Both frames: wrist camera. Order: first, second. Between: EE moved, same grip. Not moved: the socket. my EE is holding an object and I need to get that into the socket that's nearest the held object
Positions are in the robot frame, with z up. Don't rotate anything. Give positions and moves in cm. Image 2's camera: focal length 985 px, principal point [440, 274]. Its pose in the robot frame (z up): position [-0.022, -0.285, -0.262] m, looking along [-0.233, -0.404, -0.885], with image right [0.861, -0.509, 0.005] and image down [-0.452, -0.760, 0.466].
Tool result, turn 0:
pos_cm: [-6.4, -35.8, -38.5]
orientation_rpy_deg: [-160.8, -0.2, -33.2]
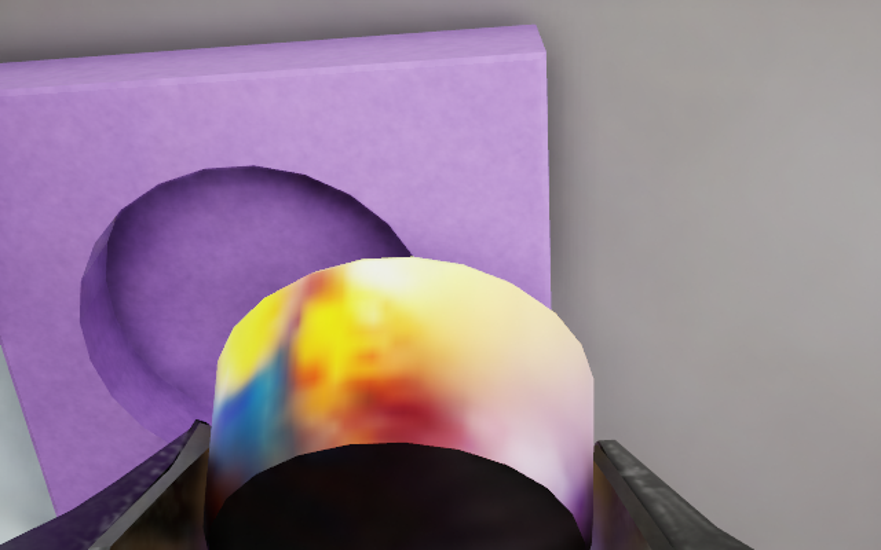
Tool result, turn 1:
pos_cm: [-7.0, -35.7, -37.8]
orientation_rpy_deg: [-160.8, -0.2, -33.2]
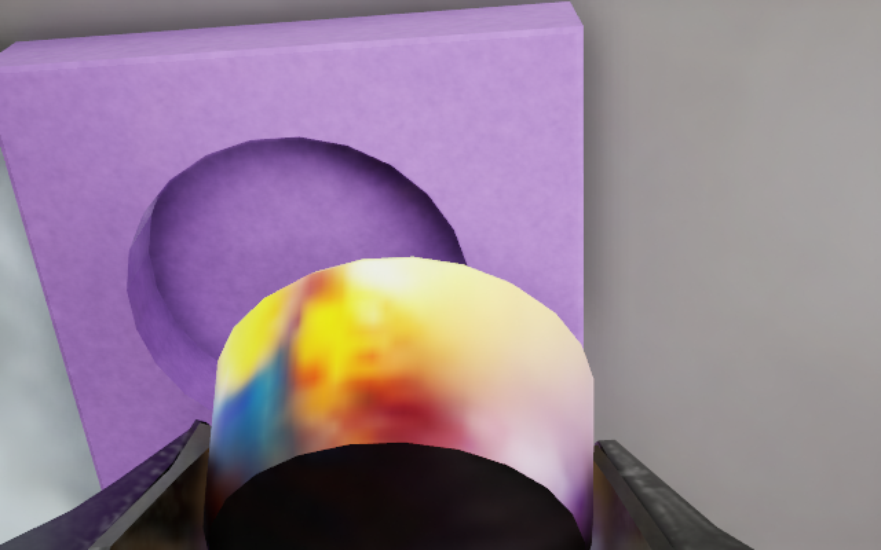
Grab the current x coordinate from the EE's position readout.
-7.0 cm
